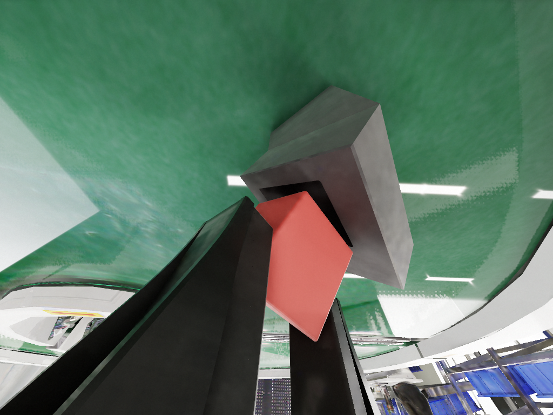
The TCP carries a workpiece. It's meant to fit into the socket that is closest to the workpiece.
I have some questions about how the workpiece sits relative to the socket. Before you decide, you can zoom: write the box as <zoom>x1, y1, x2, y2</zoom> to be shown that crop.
<zoom>230, 130, 410, 310</zoom>
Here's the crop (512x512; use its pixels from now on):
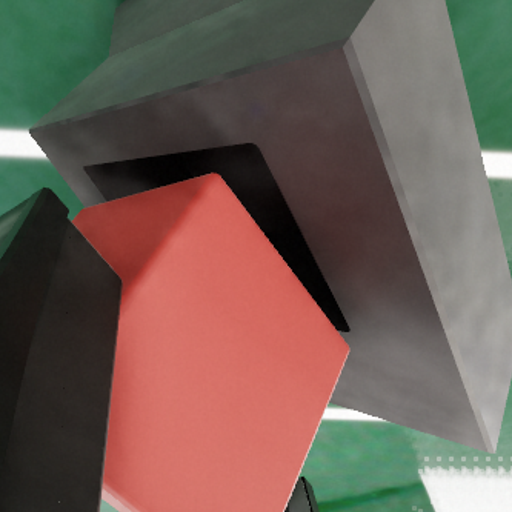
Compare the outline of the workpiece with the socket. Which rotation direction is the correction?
Clockwise
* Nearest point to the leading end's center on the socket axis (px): (196,259)
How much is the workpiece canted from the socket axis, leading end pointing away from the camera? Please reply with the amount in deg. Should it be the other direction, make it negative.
0
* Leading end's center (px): (202,269)
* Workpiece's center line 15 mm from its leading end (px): (154,343)
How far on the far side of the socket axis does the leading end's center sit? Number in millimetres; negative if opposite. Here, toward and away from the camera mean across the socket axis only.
1.6
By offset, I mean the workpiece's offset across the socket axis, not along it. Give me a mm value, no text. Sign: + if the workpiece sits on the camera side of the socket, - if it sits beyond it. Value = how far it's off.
-1.6
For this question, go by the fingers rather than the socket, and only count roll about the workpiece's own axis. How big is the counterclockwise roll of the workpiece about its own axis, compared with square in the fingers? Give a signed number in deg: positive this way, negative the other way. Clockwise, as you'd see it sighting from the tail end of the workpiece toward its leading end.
5
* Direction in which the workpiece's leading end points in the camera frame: [0.55, -0.69, 0.47]
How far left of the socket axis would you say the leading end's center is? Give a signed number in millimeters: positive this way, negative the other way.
-1.8
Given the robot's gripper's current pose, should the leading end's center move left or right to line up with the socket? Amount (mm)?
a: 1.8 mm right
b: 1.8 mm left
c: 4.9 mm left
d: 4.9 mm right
b
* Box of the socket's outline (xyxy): [81, 141, 352, 333]
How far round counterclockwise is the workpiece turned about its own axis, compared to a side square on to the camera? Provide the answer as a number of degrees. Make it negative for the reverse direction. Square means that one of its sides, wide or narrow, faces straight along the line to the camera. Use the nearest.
-33
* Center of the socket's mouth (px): (206,243)
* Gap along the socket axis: 3.6 mm
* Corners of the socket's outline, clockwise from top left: (81,166), (256,141), (352,333), (179,300)
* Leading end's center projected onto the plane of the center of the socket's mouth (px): (213,253)
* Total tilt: 1°
